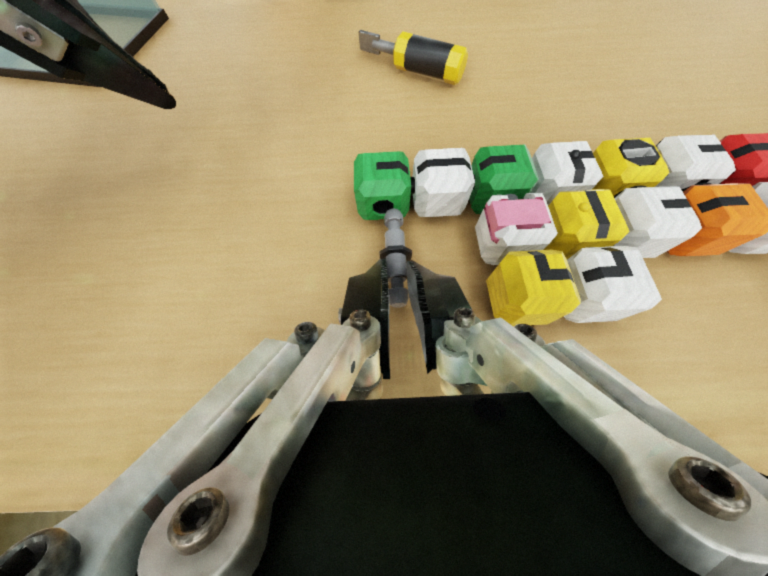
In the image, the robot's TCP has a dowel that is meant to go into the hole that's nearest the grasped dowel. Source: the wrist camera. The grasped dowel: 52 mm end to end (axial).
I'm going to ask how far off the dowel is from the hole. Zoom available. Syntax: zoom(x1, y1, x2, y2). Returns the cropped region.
zoom(350, 200, 450, 300)
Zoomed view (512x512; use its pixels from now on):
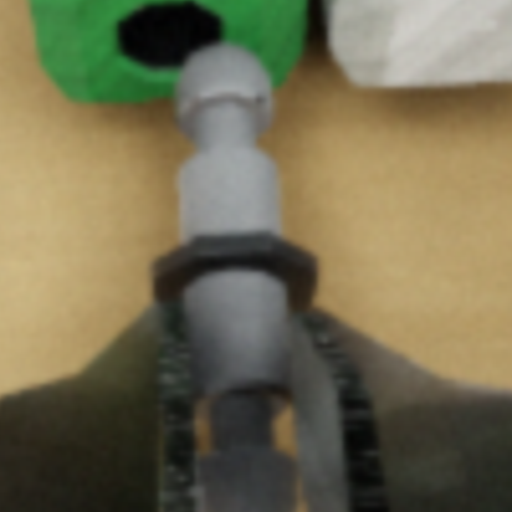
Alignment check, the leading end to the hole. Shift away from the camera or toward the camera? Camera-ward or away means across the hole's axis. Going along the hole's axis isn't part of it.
Toward
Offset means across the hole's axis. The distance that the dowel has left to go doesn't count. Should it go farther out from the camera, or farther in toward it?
Farther in toward the camera, 2.8 mm.
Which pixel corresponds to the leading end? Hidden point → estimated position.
[221, 65]
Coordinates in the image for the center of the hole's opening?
[170, 40]
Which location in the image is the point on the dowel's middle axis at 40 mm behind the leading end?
[241, 416]
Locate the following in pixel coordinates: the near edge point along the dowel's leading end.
[220, 37]
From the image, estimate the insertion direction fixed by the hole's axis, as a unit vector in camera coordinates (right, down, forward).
[-0.04, -0.93, 0.36]
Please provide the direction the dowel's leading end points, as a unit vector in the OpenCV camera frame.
[-0.03, -0.93, 0.38]
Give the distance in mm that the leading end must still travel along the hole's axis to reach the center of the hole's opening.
1.3 mm
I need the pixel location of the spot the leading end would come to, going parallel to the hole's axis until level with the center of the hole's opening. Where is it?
[220, 54]
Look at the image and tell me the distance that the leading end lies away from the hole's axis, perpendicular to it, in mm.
5.8 mm
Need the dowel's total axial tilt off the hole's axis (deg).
1°
